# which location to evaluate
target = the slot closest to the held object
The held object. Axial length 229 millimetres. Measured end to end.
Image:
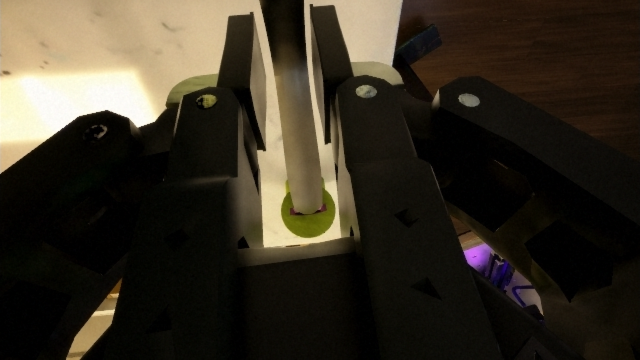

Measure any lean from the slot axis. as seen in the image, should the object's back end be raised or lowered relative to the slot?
it should be lowered.
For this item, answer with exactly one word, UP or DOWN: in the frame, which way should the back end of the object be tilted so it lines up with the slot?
DOWN
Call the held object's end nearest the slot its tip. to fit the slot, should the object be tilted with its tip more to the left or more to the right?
left
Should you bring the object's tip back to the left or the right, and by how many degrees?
The left, 4.2°
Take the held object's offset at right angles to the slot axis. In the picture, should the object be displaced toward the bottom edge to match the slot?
No
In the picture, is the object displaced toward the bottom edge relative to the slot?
Yes
